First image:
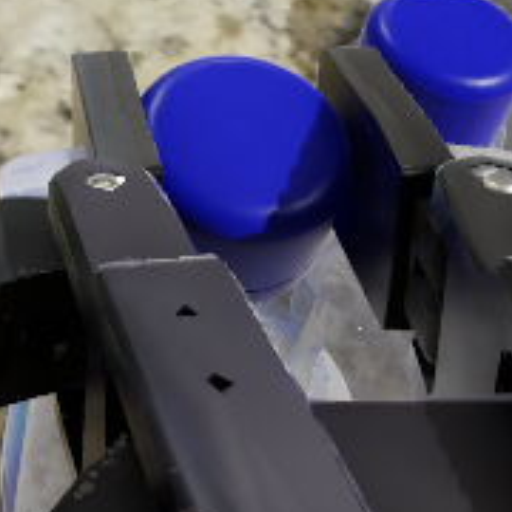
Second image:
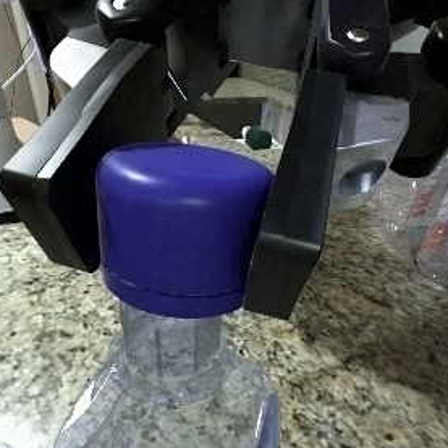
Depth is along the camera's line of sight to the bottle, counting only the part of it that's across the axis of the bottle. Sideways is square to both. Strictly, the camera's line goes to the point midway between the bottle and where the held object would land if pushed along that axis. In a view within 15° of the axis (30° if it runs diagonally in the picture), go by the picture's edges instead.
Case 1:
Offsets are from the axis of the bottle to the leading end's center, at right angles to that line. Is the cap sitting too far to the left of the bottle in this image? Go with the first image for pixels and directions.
Yes
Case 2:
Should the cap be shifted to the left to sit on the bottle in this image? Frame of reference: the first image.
No
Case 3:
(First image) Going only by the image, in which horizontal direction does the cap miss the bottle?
Leftward
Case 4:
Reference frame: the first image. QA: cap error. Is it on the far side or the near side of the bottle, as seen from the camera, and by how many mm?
Far side, 3.9 mm
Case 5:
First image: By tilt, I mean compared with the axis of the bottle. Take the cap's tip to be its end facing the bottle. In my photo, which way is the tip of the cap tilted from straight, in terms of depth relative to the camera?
Away from the camera
